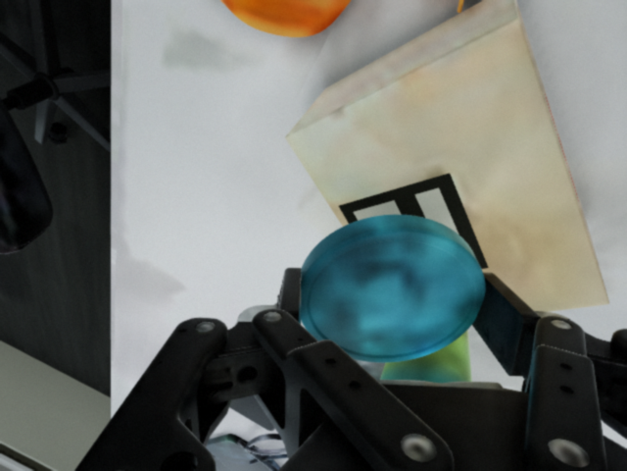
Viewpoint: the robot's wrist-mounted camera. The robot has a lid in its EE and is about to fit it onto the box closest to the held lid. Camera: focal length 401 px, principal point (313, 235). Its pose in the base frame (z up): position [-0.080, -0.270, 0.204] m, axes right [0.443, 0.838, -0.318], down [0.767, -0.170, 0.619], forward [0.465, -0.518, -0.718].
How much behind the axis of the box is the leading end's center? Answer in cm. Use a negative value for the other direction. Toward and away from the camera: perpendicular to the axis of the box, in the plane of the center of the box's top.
0.97

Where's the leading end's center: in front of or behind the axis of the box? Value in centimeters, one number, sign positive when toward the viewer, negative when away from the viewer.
-0.97

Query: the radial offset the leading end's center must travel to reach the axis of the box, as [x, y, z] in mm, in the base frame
[-0.2, 21.3, 0.0]

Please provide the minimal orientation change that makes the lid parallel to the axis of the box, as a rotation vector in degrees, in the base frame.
[18, -4, 0]

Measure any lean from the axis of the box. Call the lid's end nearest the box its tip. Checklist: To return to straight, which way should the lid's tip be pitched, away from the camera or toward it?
The tip should be pitched 4.5° toward the camera.

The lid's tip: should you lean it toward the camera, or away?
toward

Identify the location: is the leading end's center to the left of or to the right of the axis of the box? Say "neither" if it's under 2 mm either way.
left

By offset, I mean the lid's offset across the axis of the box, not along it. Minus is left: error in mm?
-18.9 mm

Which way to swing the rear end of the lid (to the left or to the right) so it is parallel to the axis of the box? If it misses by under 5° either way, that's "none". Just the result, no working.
left

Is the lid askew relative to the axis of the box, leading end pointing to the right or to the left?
left
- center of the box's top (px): (446, 221)
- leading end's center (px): (386, 288)
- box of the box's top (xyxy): [282, 16, 611, 330]
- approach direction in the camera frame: [0.32, -0.62, 0.72]
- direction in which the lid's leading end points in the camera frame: [0.01, -0.59, 0.81]
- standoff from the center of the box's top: 3.83 cm
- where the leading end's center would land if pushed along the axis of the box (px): (401, 230)
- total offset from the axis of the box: 2.13 cm
